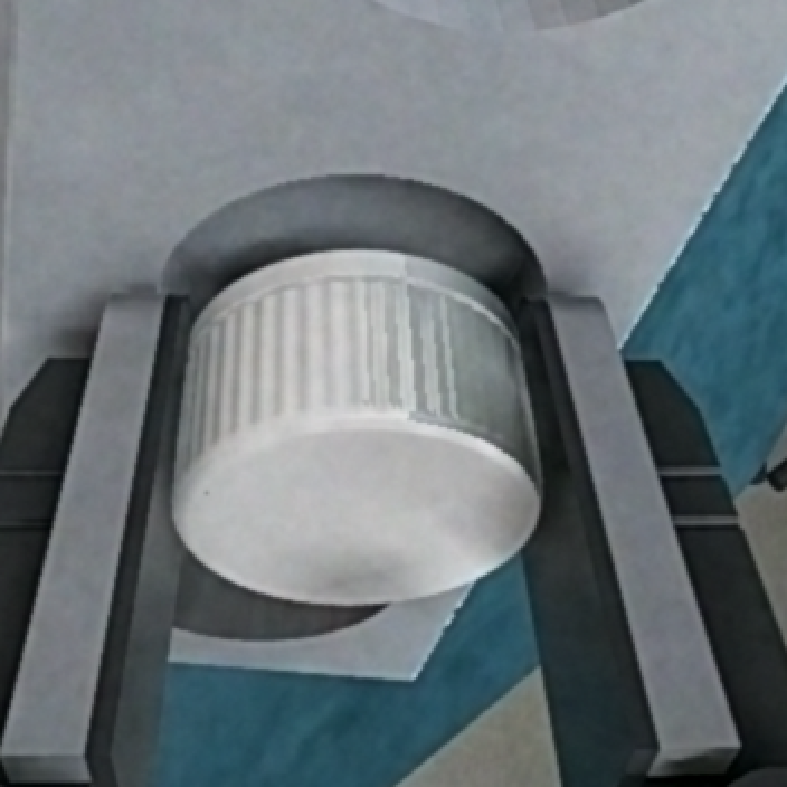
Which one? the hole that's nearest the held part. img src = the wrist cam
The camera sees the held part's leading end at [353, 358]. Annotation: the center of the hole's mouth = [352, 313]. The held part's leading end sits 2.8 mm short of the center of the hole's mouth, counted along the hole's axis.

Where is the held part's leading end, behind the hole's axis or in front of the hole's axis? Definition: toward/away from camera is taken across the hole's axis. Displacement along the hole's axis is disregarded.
Behind

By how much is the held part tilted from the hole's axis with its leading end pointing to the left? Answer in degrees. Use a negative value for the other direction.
0
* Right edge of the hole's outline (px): [547, 310]
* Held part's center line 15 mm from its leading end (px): [357, 509]
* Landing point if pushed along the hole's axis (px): [353, 334]
